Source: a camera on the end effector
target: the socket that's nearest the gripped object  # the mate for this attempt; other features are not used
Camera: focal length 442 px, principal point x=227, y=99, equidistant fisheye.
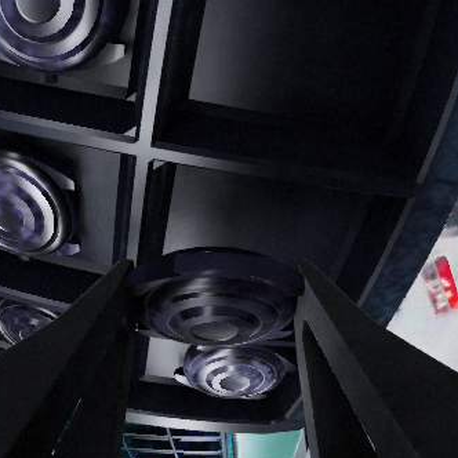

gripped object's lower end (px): x=215, y=286
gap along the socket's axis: 9.4 mm
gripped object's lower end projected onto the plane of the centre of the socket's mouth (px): x=215, y=262
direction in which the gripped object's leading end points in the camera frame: [-0.01, -0.59, 0.80]
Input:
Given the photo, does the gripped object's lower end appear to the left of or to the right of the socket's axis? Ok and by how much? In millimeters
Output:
left, 12.5 mm
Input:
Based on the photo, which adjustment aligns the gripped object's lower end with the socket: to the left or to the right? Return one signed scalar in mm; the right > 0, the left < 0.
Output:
12.5
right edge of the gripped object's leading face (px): x=294, y=283
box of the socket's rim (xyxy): [131, 159, 414, 343]
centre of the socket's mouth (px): x=262, y=272
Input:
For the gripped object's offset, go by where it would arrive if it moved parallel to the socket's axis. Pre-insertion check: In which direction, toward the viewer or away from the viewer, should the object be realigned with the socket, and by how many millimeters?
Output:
Away from the viewer, 4.7 mm
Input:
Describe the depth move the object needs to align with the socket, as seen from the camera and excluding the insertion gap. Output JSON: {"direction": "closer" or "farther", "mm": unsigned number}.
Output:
{"direction": "farther", "mm": 4.7}
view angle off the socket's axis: 44°
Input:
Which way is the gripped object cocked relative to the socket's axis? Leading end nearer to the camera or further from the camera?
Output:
nearer
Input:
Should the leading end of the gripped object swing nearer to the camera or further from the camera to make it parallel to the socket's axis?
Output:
further
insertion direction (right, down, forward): [-0.01, -0.37, 0.93]
